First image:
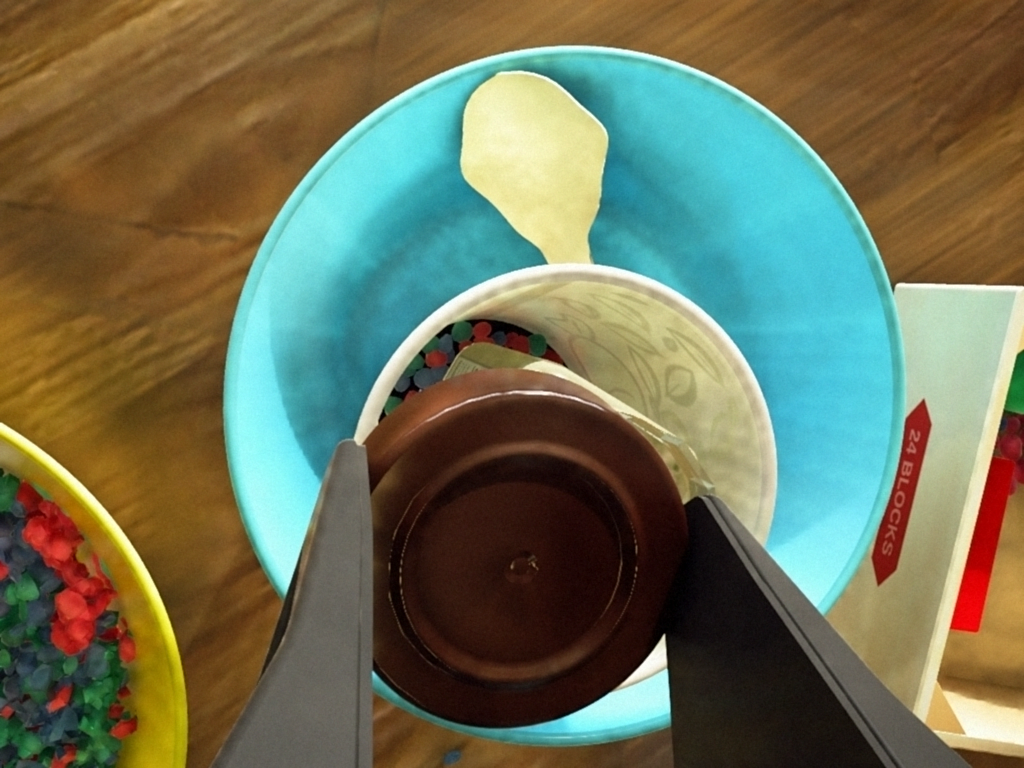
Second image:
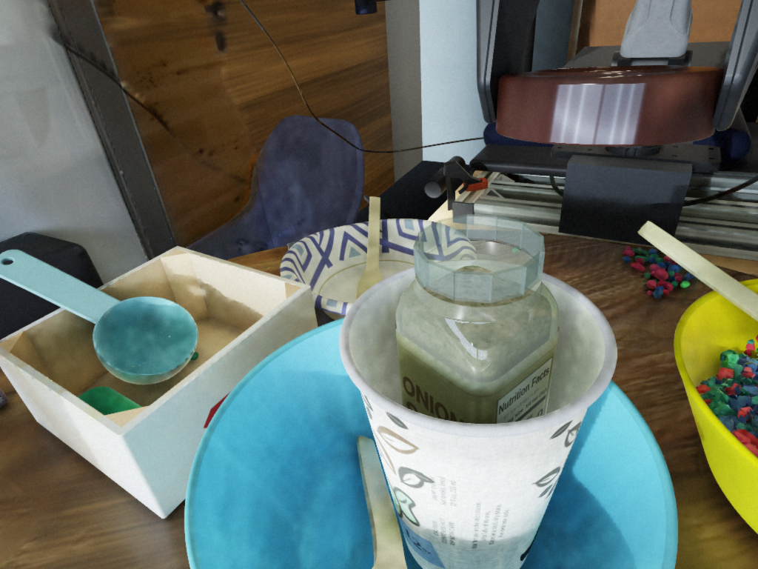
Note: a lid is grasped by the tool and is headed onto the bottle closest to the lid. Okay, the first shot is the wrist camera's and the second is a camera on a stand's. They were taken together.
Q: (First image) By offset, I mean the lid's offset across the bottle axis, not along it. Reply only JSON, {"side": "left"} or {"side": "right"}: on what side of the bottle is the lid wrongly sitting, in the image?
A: {"side": "left"}
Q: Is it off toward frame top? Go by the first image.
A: Yes
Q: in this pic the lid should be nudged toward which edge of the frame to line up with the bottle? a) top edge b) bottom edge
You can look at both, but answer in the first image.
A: b
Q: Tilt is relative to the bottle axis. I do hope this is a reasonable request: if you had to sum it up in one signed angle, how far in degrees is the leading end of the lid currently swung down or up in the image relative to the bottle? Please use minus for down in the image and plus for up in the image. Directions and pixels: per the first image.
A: +7°
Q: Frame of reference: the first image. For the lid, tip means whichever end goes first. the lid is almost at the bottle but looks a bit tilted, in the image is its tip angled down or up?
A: its tip is angled up.
